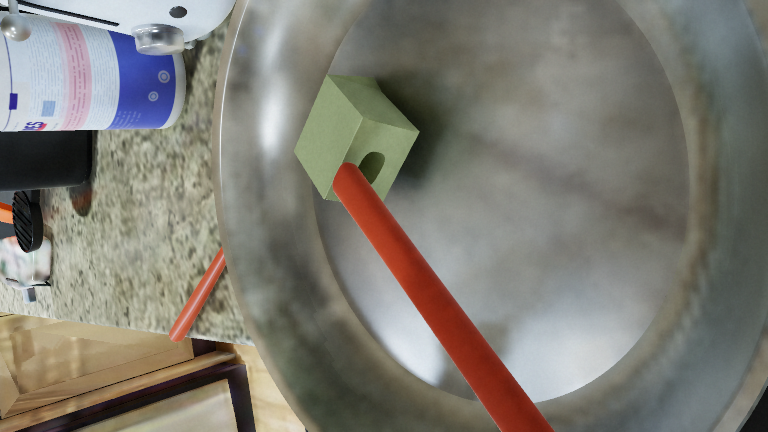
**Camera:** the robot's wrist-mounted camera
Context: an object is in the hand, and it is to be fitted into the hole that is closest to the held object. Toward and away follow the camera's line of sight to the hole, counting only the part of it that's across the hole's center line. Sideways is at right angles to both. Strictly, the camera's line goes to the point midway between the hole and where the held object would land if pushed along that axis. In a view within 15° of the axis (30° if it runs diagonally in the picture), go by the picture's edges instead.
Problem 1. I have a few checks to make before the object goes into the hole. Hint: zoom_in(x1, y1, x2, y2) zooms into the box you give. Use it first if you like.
zoom_in(260, 60, 450, 250)
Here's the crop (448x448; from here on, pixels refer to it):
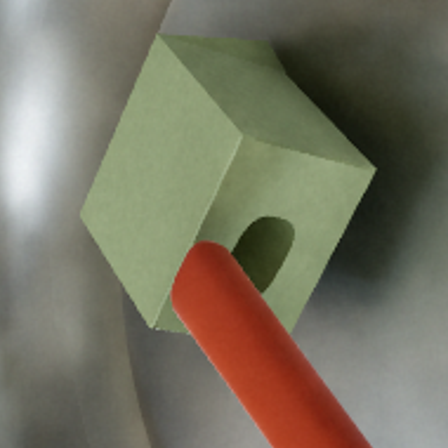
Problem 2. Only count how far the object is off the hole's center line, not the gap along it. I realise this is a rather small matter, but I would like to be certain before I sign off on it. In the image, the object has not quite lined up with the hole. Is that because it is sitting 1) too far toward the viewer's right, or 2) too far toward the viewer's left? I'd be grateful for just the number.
2
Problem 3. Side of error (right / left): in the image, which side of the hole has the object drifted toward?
Left
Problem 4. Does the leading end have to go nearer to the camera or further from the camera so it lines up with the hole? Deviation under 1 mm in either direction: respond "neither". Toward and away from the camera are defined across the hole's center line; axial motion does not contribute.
Further
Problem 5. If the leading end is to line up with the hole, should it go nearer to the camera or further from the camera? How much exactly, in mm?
13.9 mm further
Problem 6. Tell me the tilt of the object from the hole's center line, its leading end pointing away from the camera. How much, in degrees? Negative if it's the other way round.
+1
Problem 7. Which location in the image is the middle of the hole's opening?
(256, 259)
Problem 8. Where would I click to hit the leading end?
(190, 265)
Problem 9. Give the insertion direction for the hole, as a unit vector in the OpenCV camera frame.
[-0.42, -0.59, 0.69]
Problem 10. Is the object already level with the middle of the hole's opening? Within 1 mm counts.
No
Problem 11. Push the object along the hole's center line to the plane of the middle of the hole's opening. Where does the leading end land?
(180, 251)
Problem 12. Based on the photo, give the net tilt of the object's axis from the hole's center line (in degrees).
1
